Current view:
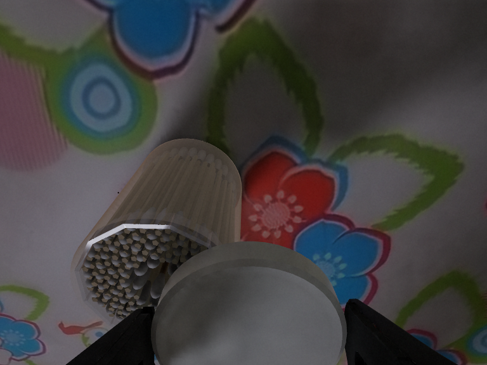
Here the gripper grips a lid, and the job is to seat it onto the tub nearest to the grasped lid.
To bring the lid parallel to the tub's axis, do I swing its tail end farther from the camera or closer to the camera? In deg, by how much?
5 degrees farther
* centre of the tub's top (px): (155, 288)
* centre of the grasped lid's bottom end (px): (248, 318)
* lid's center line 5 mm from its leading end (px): (249, 331)
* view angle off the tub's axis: 48 degrees
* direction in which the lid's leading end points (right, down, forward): [-0.02, -0.36, 0.93]
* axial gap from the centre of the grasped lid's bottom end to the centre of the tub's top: 7 mm
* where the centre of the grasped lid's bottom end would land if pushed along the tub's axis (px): (248, 300)
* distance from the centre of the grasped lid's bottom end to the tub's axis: 30 mm
